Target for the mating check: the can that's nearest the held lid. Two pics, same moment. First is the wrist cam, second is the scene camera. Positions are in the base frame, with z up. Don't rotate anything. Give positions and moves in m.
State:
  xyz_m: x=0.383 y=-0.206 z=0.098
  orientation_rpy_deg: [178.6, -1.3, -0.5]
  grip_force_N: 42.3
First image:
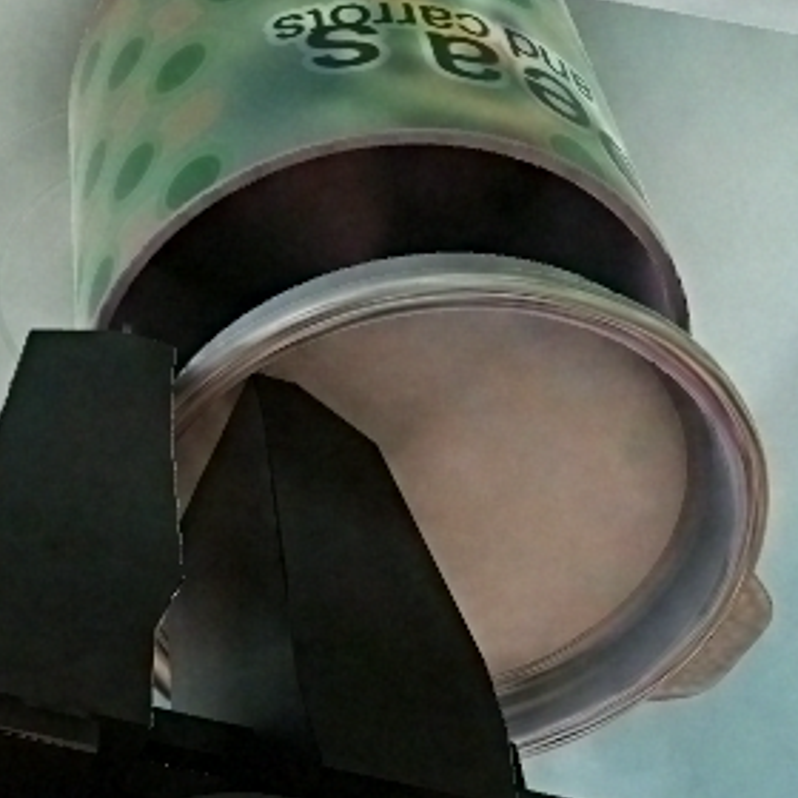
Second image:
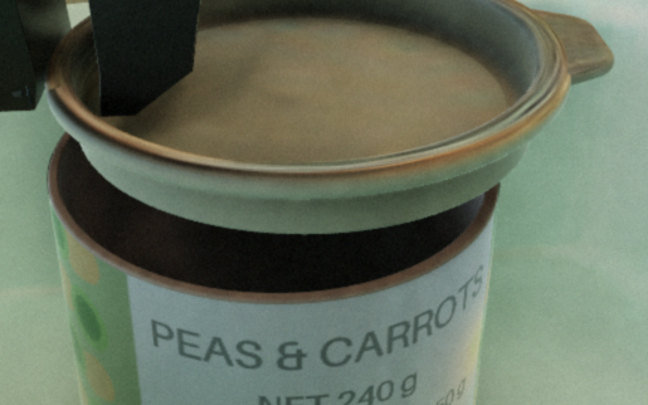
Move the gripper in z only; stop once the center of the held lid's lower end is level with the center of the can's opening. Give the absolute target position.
x=0.383 y=-0.206 z=0.088
